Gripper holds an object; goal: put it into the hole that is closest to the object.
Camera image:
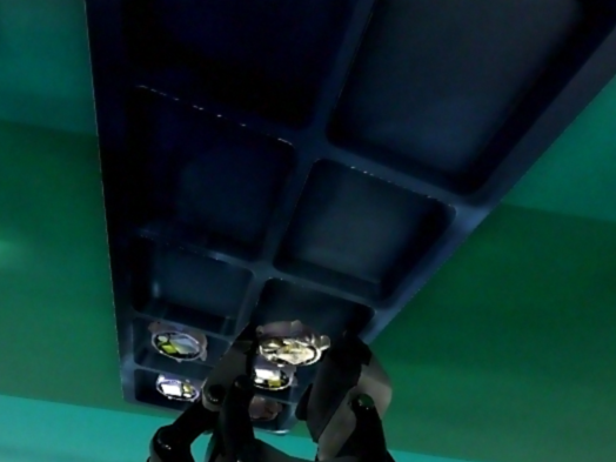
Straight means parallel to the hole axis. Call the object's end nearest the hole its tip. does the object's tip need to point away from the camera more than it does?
yes
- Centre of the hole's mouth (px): [304, 326]
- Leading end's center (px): [290, 336]
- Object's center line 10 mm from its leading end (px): [288, 352]
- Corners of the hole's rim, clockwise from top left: [267, 275], [378, 309], [332, 364], [241, 340]
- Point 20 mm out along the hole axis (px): [302, 355]
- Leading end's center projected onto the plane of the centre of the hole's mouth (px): [291, 323]
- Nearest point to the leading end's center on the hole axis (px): [303, 339]
